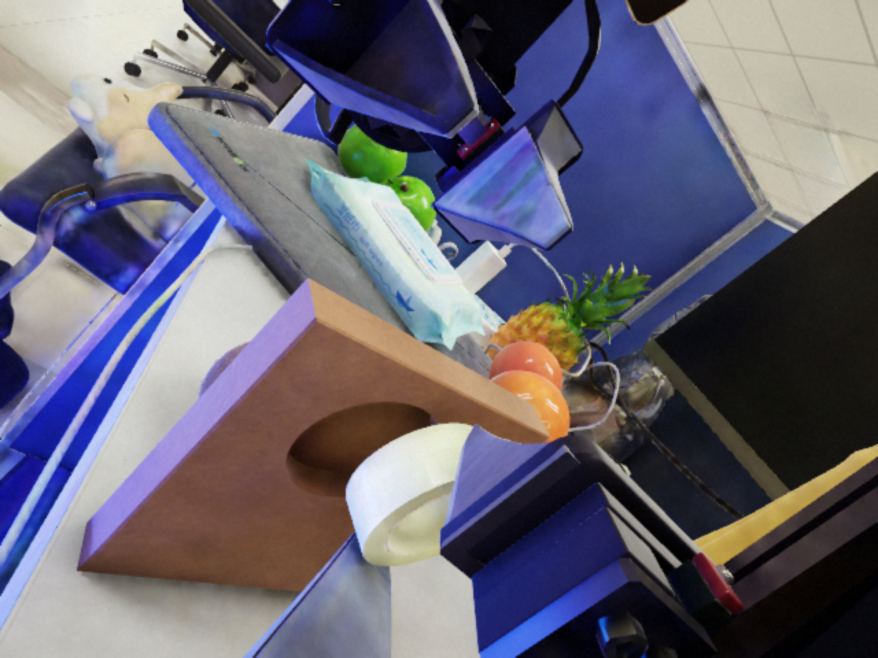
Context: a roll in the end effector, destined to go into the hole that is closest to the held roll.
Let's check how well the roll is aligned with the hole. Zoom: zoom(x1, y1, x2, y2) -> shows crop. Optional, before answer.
zoom(260, 238, 680, 658)
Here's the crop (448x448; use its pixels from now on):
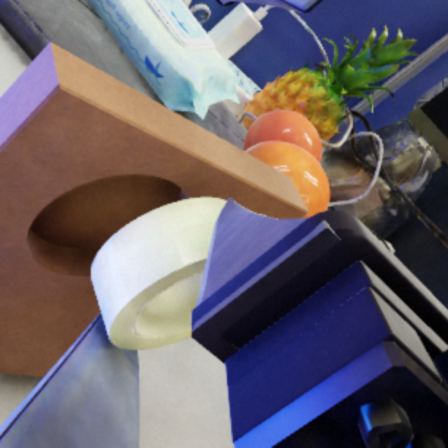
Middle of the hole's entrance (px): [112, 229]
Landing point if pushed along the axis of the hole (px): [157, 213]
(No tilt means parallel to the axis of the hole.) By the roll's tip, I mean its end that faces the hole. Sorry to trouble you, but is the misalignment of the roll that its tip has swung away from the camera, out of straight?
No
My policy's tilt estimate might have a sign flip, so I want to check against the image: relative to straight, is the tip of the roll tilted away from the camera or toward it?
The tip is tilted toward the camera.
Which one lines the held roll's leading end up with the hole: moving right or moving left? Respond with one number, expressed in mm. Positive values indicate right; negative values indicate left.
-14.1
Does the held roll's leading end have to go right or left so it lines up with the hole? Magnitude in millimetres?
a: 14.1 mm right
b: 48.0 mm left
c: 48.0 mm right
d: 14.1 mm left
d
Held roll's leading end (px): [168, 247]
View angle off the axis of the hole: 55°
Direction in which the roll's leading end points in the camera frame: [-0.39, -0.66, 0.64]
